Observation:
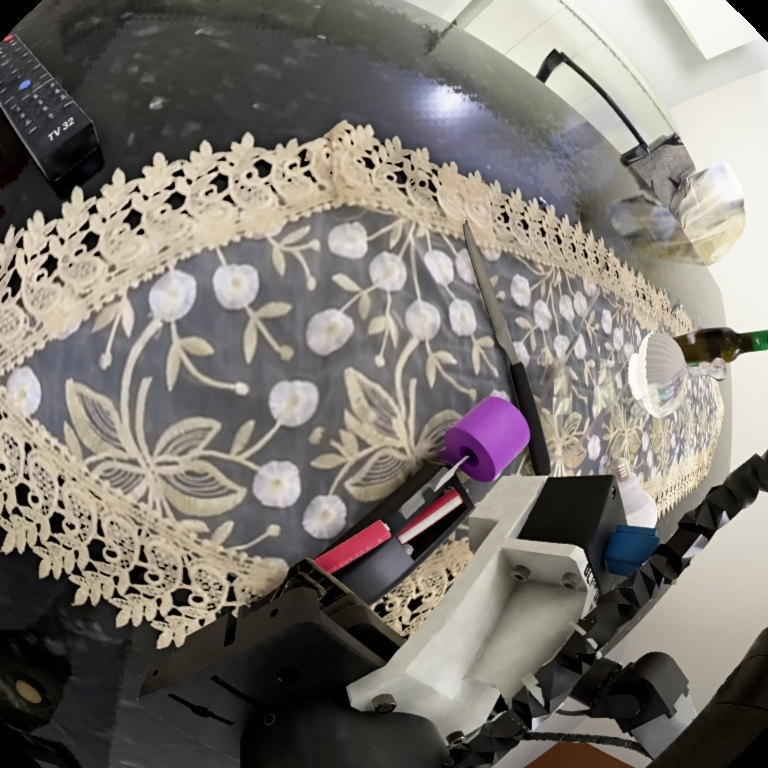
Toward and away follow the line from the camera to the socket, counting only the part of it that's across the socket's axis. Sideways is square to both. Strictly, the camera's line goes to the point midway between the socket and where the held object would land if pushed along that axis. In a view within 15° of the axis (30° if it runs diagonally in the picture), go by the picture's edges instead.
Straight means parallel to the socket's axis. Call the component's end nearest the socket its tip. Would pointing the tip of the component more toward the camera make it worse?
Yes

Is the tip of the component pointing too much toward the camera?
Yes

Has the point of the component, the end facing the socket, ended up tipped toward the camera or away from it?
Toward the camera

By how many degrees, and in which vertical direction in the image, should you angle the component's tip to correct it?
5.9° up

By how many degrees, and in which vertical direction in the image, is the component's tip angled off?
5.9° down

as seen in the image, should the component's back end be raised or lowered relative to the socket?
it should be lowered.
